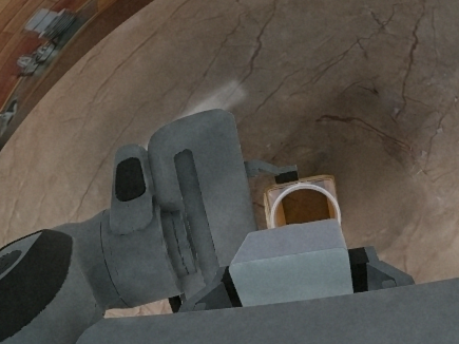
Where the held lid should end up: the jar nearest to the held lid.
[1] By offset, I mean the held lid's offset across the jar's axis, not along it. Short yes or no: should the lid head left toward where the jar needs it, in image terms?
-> No
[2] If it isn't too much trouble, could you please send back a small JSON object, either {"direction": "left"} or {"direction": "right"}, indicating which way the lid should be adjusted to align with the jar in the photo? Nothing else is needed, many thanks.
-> {"direction": "right"}
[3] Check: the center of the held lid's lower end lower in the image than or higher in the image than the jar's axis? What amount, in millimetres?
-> Lower, 19.0 mm
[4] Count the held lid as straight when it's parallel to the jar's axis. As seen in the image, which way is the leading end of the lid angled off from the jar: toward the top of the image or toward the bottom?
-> top
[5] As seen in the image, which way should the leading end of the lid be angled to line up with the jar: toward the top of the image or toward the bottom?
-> bottom
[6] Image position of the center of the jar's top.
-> x=305, y=220
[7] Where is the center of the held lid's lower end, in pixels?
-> x=300, y=264
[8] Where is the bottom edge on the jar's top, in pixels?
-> x=305, y=254
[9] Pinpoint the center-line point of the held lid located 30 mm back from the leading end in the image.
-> x=297, y=298
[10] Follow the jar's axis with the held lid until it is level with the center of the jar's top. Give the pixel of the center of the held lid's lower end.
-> x=300, y=247
